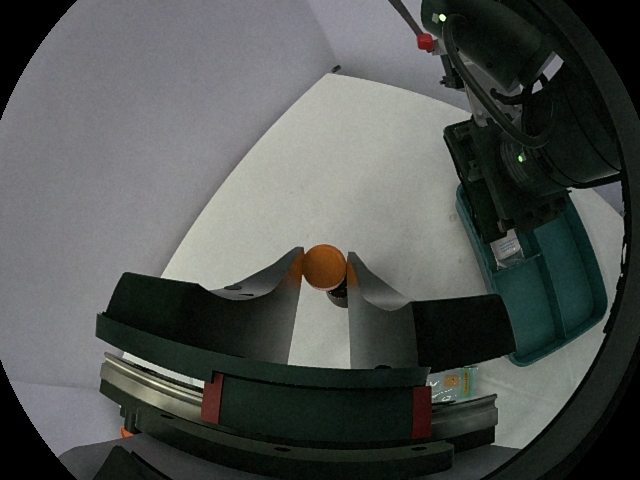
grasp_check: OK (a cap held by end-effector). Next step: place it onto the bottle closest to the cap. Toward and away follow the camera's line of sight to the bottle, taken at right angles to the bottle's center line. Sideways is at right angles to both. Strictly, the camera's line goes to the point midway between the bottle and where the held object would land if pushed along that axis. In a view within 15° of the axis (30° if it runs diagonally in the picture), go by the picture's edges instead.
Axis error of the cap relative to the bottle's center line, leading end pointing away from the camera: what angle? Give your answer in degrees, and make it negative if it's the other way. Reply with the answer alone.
19
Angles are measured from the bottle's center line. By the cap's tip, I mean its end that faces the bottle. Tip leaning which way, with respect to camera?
Away from the camera.
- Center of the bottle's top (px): (334, 278)
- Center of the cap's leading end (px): (324, 269)
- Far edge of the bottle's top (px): (322, 272)
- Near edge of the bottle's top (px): (347, 284)
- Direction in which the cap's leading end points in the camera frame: [0.05, 0.27, 0.96]
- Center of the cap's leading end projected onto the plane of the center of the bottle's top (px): (338, 276)
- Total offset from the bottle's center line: 2.9 mm
